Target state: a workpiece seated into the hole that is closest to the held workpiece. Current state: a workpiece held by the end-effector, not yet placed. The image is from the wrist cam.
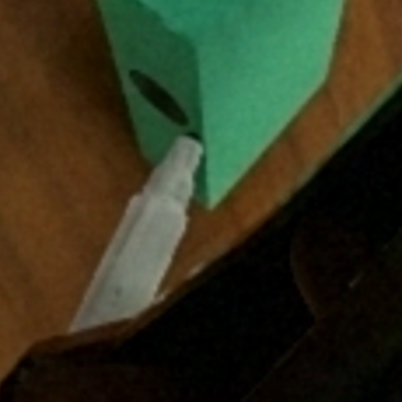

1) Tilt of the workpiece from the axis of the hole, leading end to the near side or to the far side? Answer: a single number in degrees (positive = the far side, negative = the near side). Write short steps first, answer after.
If it were straight, the workpiece would be seen about 75° from end-on
It's seen about 64° from end-on
Its back end leans 75 - 64 = 11° to the near side, so its leading end points to the far side
Answer: 11
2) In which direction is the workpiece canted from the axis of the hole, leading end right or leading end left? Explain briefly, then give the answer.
Leading end at [194, 132]
30 mm back along its center line: [122, 290]
If it were straight, that would be at [74, 263]
The difference has a component of 50.7 px right
At about 6.2 px/mm, that's 50.7 / 6.2 = 8.2 mm
Its back end leans asin(8.2 / 30) = 16° that way, so its leading end points left
Answer: Left
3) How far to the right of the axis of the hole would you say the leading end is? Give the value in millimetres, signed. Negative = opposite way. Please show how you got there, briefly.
Leading end at [194, 132], hole at [158, 97]
Gap along the axis ≈ 2.4 mm
Pushed straight in, it lands at [204, 122]
Its miss has a component of 50.6 px right
Scale that way ≈ 5.71 px/mm
Offset = 50.6 / 5.71 = 8.9 mm
Answer: 8.9
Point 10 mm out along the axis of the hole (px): [121, 137]
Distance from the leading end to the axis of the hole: 12.2 mm
